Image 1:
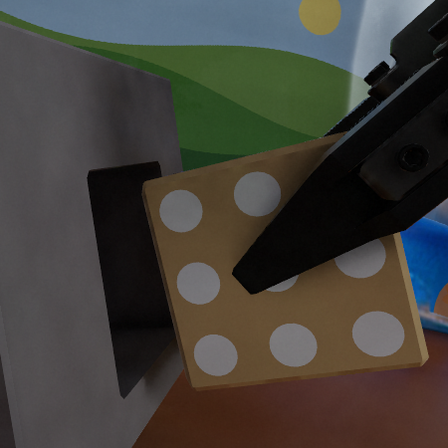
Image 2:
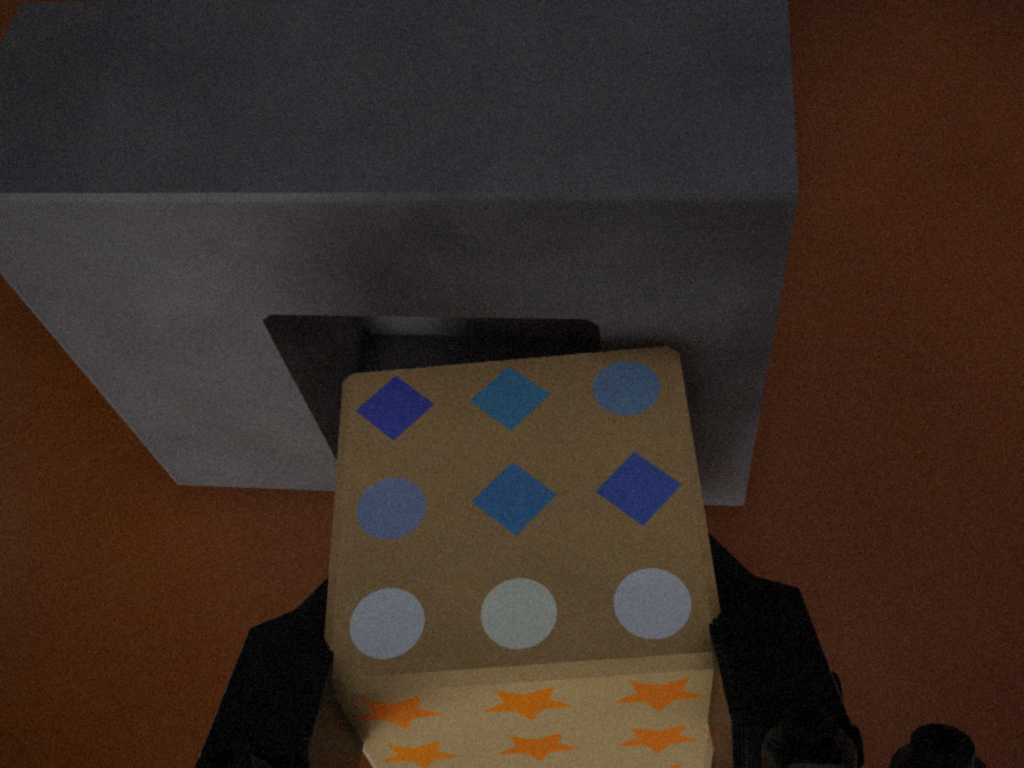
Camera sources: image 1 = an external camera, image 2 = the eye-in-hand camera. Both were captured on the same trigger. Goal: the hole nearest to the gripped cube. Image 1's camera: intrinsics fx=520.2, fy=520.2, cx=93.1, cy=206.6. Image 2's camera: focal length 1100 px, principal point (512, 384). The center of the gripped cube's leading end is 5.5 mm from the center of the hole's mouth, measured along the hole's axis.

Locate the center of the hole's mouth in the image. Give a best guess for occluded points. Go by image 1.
(143, 262)
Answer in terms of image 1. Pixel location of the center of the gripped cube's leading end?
(178, 267)
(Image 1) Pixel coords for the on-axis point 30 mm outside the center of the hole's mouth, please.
(256, 254)
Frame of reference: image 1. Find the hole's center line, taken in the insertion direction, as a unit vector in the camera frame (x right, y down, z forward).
[-0.89, 0.11, 0.43]
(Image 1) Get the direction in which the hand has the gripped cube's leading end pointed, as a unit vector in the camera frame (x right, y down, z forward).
[-0.92, 0.22, 0.31]
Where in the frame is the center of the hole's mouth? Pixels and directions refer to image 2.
(451, 403)
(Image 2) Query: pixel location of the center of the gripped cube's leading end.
(523, 445)
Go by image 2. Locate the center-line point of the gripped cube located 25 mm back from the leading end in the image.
(529, 573)
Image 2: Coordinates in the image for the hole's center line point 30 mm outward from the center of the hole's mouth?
(430, 563)
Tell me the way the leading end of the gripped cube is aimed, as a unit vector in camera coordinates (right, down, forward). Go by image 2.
[-0.03, -0.80, 0.60]
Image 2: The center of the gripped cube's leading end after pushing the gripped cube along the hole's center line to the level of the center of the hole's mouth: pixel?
(525, 417)
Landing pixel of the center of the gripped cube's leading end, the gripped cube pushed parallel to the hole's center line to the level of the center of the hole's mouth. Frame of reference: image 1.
(160, 268)
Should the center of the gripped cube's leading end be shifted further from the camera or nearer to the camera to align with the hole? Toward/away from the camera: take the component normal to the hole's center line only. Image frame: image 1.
nearer
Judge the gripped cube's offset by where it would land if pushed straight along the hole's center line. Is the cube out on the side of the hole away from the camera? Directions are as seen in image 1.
Yes
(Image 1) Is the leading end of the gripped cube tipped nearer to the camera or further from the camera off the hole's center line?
nearer
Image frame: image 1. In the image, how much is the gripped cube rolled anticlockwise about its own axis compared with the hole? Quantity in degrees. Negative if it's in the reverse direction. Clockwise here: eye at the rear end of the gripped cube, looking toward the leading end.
0
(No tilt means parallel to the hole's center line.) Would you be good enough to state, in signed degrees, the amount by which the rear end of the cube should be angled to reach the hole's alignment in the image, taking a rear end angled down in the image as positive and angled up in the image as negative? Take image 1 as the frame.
+7°
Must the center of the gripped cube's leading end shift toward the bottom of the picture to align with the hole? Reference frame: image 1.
no
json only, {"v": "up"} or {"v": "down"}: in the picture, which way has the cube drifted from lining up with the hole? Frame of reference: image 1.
{"v": "down"}
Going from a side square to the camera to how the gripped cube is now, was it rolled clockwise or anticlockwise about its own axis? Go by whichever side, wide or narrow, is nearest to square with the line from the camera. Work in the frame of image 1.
anticlockwise
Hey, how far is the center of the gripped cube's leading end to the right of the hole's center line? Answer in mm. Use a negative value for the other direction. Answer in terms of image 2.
13
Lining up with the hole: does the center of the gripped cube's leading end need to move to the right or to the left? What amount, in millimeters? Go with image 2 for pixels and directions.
13 mm left
